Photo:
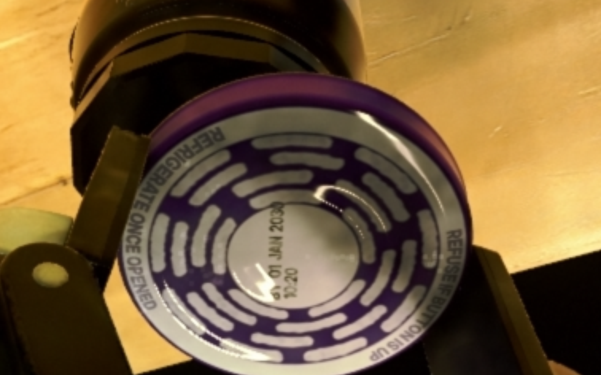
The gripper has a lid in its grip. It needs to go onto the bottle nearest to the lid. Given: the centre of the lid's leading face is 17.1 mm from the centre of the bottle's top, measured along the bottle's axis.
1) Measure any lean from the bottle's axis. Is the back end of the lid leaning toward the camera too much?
Yes
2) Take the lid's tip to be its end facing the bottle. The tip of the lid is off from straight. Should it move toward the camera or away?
toward
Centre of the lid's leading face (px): (292, 232)
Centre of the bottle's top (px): (211, 175)
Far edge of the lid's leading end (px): (283, 356)
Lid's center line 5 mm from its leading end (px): (292, 248)
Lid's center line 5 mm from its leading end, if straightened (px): (292, 251)
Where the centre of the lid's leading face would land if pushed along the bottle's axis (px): (290, 173)
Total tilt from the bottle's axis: 11°
